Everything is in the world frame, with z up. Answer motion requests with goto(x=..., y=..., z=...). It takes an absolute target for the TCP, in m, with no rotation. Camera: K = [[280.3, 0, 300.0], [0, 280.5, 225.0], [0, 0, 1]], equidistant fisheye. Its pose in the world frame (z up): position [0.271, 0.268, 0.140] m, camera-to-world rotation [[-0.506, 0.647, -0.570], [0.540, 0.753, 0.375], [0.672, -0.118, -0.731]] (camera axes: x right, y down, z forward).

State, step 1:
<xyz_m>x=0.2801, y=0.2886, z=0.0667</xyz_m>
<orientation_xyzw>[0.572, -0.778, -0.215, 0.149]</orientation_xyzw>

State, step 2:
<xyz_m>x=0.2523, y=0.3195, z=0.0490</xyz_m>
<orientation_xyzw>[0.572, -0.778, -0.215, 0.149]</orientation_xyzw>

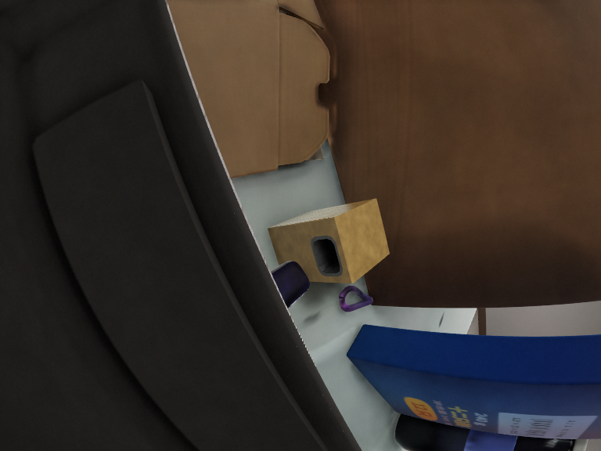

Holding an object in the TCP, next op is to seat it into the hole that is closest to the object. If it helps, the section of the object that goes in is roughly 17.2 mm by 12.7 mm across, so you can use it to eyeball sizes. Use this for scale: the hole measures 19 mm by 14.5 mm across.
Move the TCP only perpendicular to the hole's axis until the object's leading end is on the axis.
goto(x=0.2522, y=0.3194, z=0.0487)
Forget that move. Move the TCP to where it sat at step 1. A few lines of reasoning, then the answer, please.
Now at x=0.2523, y=0.3195, z=0.0490
Move by x=0.0278, y=-0.0309, z=0.0177
x: 0.2523 + 0.0278 = 0.2801
y: 0.3195 - 0.0309 = 0.2886
z: 0.0490 + 0.0177 = 0.0667
=> goto(x=0.2801, y=0.2886, z=0.0667)
